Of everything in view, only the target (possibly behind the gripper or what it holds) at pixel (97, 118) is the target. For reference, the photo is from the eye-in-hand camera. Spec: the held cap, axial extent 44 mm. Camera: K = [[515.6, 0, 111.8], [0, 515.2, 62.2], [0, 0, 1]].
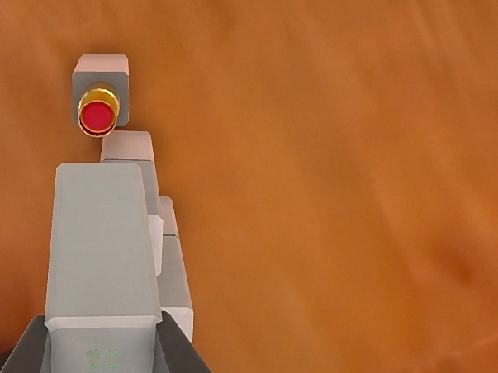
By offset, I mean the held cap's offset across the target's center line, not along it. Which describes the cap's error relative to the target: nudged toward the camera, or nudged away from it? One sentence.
It's nudged away from the camera.

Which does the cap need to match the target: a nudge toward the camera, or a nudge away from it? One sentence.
It needs a nudge toward the camera.

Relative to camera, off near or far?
Far

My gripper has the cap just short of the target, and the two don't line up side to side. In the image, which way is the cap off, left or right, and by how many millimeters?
Right, 3.2 mm

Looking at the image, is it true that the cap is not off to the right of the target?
No

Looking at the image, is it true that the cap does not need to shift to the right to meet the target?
Yes

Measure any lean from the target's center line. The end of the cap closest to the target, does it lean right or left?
It leans left.

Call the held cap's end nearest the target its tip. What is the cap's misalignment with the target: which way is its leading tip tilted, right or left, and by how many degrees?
Left, 6.0 degrees

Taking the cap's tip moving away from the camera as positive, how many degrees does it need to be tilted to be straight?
16.0°
